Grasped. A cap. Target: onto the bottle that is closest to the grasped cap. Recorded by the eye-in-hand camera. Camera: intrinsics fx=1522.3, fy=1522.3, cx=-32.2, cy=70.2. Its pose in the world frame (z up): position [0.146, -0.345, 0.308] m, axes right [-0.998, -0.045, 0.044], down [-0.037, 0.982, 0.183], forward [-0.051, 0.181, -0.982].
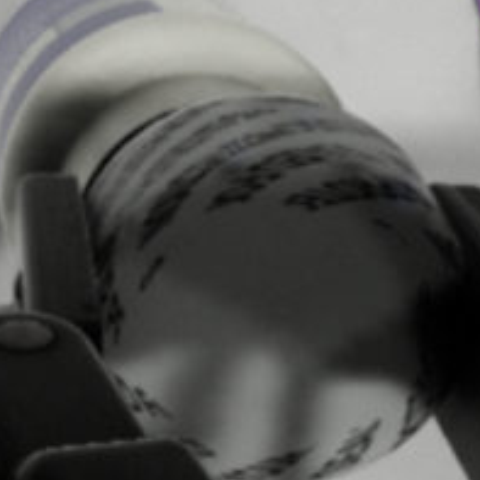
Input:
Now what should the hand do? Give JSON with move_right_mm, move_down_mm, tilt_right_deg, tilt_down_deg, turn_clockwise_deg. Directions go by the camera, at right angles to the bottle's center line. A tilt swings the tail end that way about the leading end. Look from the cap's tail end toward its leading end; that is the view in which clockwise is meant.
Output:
{"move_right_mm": -2.2, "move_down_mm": 1.3, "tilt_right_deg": 3, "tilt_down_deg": -13, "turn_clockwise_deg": 0}
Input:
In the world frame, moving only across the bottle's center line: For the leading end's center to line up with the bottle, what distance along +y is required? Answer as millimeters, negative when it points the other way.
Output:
1.4
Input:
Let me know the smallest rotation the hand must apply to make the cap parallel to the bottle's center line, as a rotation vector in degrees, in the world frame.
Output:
[13, -3, 0]
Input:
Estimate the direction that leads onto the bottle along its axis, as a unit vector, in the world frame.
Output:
[0.00, 0.00, -1.00]
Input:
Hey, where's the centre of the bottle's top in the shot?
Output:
[217, 245]
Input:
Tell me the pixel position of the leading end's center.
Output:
[250, 251]
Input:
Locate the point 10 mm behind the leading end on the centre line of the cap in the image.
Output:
[265, 300]
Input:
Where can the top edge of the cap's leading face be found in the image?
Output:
[263, 87]
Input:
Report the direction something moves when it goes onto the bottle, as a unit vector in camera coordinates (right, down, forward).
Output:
[-0.04, -0.18, 0.98]
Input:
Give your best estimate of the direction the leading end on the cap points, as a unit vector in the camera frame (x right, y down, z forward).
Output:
[0.01, -0.40, 0.92]
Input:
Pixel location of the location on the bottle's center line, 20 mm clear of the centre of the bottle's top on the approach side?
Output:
[258, 304]
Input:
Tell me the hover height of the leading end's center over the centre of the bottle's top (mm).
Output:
6.5
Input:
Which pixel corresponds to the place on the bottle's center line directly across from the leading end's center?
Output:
[229, 263]
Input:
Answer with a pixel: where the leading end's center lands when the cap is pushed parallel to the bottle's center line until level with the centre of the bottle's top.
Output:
[237, 234]
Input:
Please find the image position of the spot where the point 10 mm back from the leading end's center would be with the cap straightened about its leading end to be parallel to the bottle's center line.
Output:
[272, 280]
